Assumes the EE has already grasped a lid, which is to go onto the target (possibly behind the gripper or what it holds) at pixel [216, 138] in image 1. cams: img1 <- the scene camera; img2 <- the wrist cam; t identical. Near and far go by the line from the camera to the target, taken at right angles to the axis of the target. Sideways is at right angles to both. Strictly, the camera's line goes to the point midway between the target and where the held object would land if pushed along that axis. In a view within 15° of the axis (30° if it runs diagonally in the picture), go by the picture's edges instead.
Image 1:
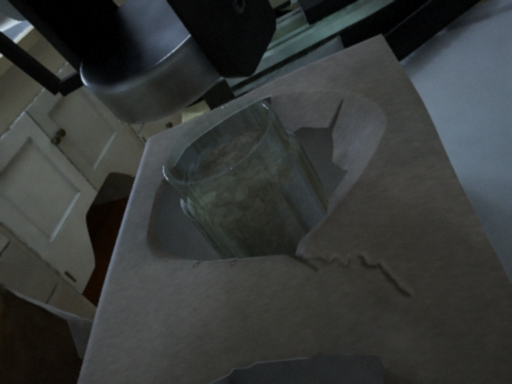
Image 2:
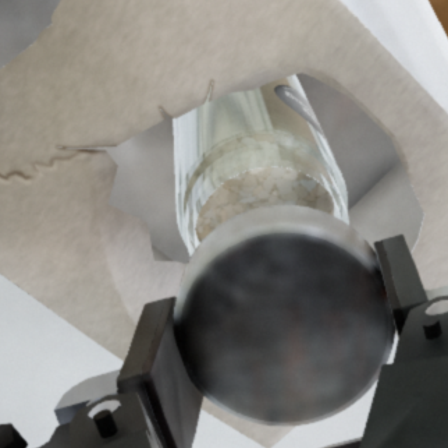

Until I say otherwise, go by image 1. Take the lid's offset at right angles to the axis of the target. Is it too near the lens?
No
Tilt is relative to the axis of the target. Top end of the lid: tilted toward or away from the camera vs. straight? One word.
toward
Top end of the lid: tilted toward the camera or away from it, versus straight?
Toward
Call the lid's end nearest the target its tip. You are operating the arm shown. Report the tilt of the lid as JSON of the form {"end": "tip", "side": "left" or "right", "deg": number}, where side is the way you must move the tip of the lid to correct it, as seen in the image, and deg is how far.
{"end": "tip", "side": "left", "deg": 5}
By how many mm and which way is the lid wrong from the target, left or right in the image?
2.5 mm right
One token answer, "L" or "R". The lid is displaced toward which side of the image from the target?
R
